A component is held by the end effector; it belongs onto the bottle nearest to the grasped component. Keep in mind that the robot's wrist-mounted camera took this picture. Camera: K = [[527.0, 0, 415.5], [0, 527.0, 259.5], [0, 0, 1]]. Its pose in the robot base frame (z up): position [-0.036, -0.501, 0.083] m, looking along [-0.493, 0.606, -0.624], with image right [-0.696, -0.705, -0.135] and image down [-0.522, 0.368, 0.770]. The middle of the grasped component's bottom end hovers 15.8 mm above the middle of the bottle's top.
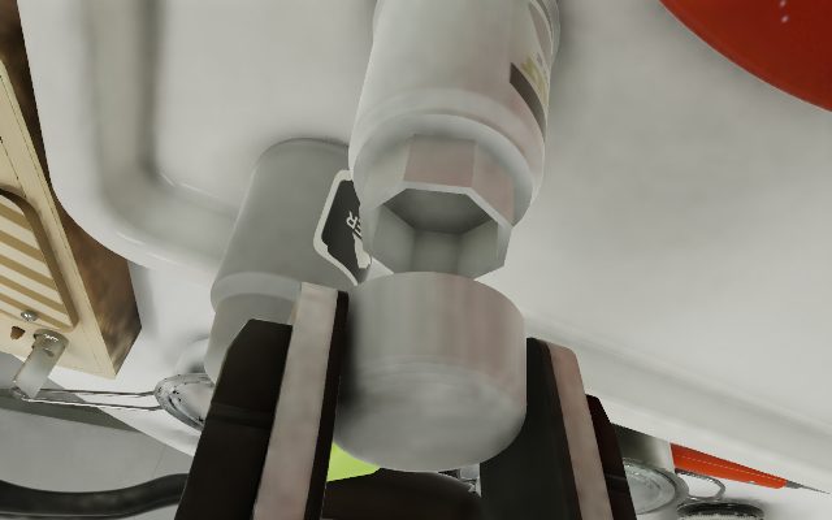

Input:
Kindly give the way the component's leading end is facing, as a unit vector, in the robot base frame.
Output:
[0.03, 0.14, -0.99]
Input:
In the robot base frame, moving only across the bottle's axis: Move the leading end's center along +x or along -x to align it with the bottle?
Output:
+x
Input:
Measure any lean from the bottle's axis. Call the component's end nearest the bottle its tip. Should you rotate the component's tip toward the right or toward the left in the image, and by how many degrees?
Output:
Toward the right, 7°
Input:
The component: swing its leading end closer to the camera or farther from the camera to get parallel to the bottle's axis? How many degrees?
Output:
closer, 5 degrees
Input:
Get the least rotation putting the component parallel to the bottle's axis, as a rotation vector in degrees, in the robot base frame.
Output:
[-8, 2, 0]
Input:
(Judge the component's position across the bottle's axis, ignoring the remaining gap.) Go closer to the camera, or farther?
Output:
Closer.
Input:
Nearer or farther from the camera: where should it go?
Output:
nearer
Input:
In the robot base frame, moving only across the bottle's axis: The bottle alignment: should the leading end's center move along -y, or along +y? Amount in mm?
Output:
-y, 4.2 mm
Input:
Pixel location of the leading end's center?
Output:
[422, 340]
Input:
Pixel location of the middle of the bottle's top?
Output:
[433, 238]
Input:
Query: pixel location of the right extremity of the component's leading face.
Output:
[523, 346]
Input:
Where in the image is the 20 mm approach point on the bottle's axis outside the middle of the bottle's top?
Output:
[417, 343]
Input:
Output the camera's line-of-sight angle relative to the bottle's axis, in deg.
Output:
49 degrees
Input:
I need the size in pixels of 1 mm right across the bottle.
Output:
6.0
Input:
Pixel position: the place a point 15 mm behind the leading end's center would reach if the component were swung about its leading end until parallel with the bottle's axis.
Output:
[408, 434]
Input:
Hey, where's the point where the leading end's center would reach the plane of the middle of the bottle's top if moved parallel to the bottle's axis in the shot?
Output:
[433, 262]
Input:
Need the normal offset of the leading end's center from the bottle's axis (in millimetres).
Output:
6.2 mm
